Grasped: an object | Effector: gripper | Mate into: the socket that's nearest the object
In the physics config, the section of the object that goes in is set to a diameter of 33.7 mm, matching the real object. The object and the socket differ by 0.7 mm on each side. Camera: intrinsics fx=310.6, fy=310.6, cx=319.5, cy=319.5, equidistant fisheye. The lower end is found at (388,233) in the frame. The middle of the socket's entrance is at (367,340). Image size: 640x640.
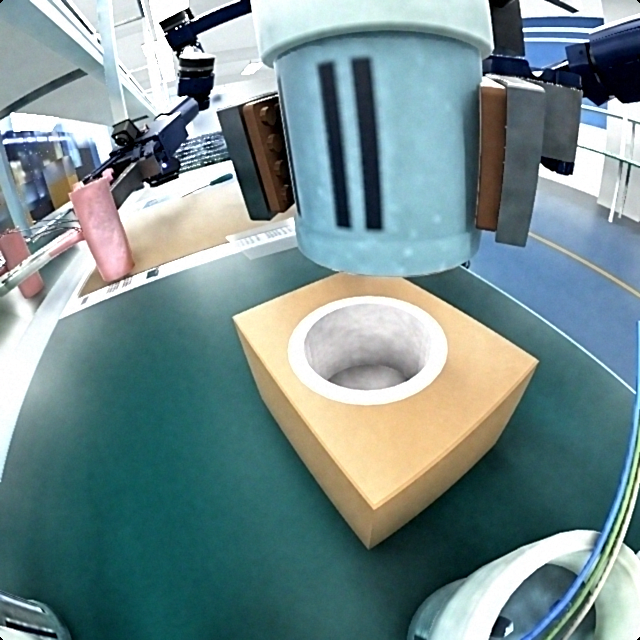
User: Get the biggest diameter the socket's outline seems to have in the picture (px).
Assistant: 130 px
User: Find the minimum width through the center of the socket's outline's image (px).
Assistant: 87 px
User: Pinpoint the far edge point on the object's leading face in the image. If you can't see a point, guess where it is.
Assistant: (384,207)
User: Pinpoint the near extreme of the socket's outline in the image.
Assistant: (365,391)
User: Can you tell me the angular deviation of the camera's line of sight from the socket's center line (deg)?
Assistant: 49 deg
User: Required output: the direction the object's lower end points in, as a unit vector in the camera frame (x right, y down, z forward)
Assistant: [0.12, 0.79, 0.60]
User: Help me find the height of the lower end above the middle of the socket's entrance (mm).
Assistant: 33.9 mm
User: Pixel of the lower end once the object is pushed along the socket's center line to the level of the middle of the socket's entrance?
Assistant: (386,364)
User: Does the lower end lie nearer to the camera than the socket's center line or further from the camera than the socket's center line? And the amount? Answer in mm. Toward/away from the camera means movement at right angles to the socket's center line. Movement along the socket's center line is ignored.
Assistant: Nearer, 8.9 mm
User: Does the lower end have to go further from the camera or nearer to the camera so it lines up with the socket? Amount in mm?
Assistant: Further, 8.9 mm
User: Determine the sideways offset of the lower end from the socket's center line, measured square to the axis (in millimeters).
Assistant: 10.2 mm
